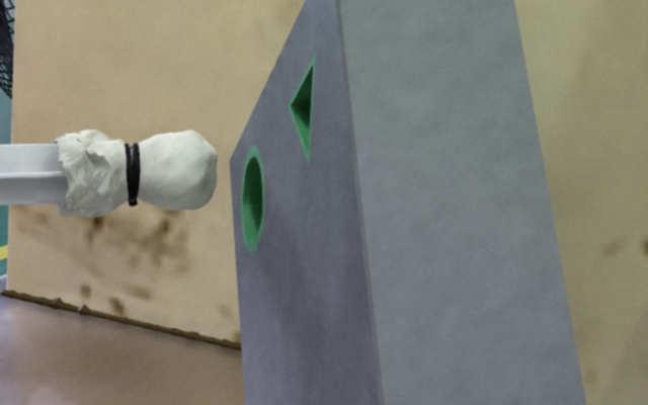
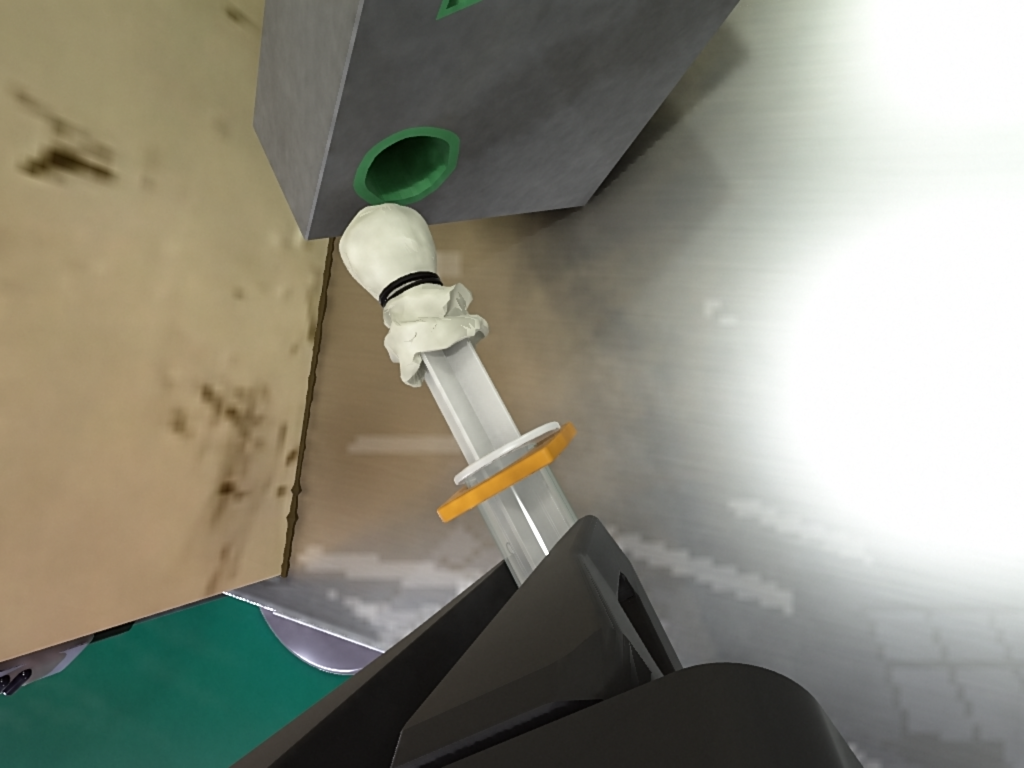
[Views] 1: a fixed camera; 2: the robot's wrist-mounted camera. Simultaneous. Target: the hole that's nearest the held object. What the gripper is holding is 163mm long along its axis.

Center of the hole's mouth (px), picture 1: (252, 200)
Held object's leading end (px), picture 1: (216, 171)
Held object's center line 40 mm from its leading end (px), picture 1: (43, 175)
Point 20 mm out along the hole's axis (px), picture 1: (166, 198)
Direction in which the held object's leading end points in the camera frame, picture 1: [0.96, -0.03, 0.28]
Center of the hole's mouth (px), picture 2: (409, 169)
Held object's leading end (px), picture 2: (373, 216)
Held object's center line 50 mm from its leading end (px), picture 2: (478, 415)
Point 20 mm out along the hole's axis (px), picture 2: (447, 241)
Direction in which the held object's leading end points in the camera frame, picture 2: [-0.47, -0.86, 0.19]
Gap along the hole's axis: 6.8 mm
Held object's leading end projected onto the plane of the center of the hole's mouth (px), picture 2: (361, 192)
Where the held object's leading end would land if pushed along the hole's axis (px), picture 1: (244, 172)
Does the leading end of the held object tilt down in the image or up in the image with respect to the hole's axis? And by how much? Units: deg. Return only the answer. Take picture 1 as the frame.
Up, 3°
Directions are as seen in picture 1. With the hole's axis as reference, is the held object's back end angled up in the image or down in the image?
Down
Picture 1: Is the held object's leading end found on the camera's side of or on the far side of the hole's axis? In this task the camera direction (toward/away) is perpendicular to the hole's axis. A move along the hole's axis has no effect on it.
Far side
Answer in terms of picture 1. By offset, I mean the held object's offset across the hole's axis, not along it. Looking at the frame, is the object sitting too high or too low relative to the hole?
Too high
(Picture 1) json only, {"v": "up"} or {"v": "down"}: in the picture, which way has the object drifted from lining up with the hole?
{"v": "up"}
